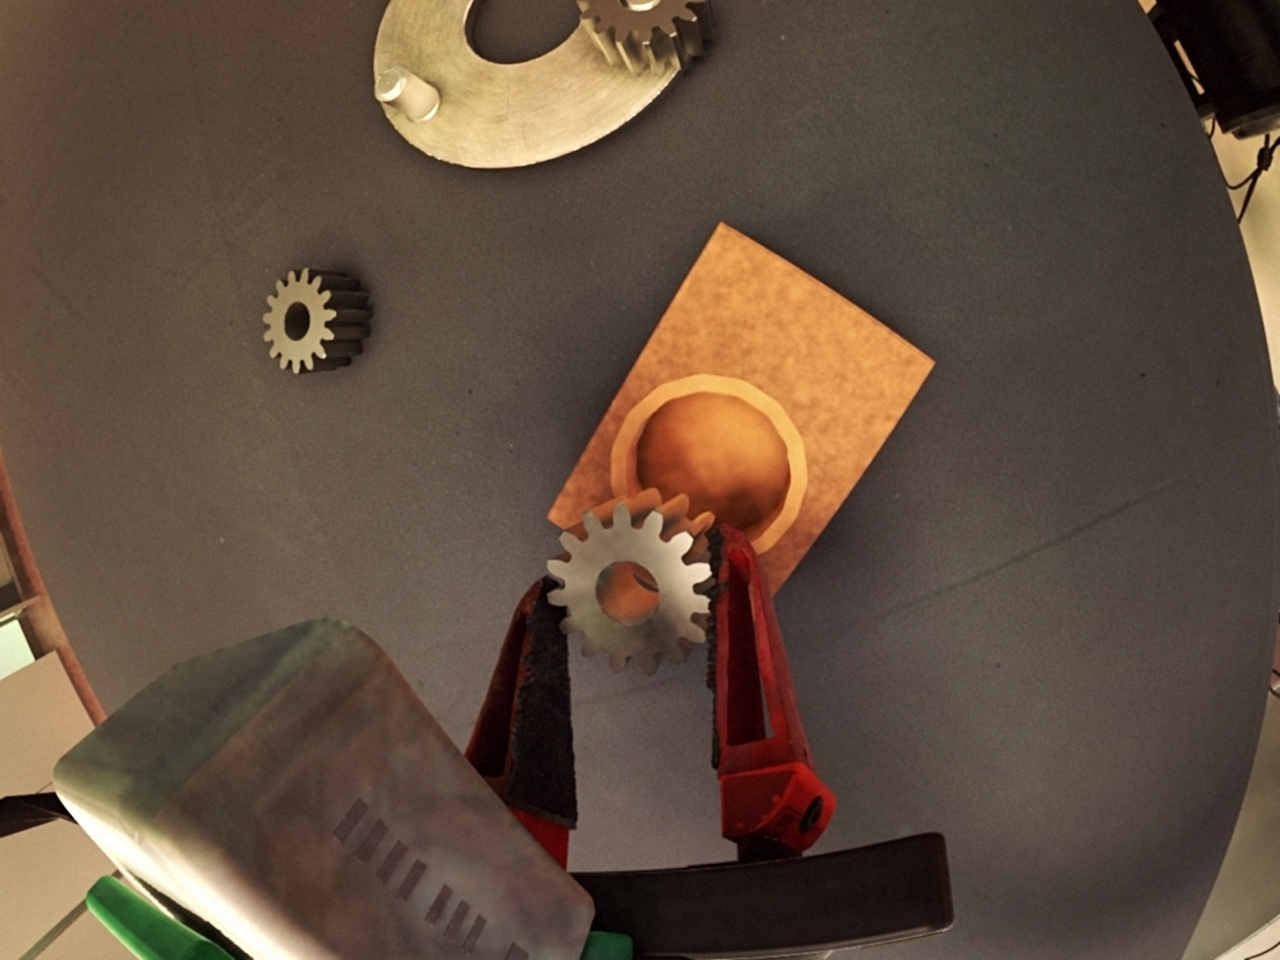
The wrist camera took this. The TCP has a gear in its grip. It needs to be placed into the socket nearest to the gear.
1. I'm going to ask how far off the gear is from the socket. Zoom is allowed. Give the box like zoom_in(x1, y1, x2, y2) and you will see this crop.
zoom_in(440, 250, 940, 750)
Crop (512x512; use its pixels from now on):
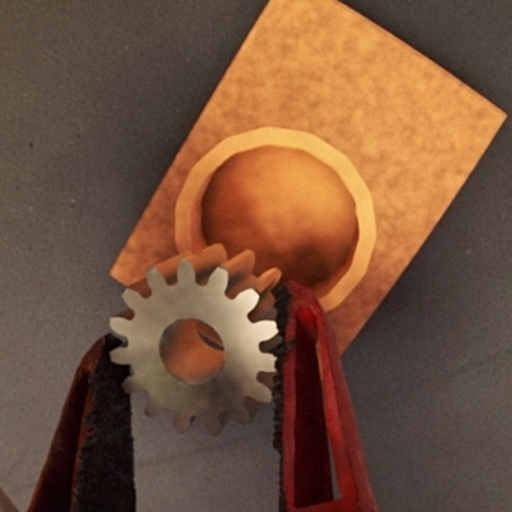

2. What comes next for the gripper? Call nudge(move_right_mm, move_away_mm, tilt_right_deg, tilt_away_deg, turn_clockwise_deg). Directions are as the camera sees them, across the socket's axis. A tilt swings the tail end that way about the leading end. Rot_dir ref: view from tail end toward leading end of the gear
nudge(3.7, -24.6, 9, 3, 0)

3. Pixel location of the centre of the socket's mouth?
[273, 230]

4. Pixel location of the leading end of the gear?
[222, 323]

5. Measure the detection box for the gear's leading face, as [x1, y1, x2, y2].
[149, 244, 302, 397]

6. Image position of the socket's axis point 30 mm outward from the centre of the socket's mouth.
[264, 258]

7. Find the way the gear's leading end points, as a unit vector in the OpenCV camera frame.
[0.31, -0.12, 0.94]

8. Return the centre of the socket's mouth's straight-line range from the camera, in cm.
16.6 cm

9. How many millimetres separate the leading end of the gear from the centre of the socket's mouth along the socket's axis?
Hard to tell from nearly end-on: about 2 to 19 mm. A look from the side would help.

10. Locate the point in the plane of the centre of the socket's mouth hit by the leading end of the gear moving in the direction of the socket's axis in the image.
[231, 302]
